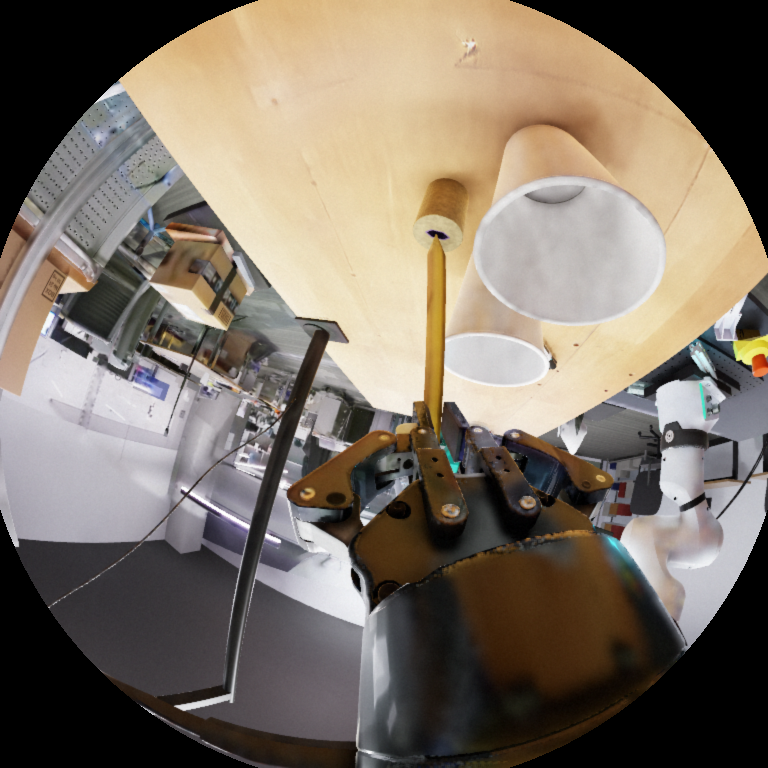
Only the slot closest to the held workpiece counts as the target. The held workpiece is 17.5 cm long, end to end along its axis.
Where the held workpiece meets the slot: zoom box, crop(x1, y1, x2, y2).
crop(390, 200, 490, 300)
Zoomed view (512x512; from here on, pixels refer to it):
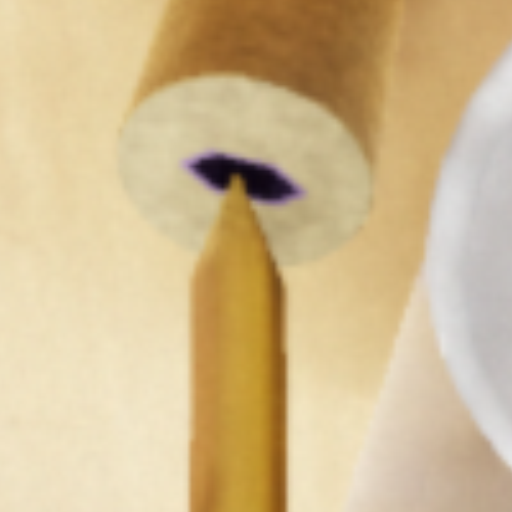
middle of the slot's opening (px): [243, 178]
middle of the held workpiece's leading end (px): [236, 176]
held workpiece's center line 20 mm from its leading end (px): [238, 314]
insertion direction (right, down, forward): [0.27, -0.92, 0.28]
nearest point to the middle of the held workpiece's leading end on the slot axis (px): [239, 194]
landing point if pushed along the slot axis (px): [240, 160]
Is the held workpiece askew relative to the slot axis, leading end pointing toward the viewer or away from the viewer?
toward
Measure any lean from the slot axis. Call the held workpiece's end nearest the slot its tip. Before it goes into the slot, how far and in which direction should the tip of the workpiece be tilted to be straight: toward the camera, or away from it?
22° away from the camera
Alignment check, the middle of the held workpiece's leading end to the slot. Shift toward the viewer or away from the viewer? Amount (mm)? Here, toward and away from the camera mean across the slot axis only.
3 mm away
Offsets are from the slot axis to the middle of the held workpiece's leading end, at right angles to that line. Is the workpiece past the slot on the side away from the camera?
No
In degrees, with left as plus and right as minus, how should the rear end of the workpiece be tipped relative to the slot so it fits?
+13°
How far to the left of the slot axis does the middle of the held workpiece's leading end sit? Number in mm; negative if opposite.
1
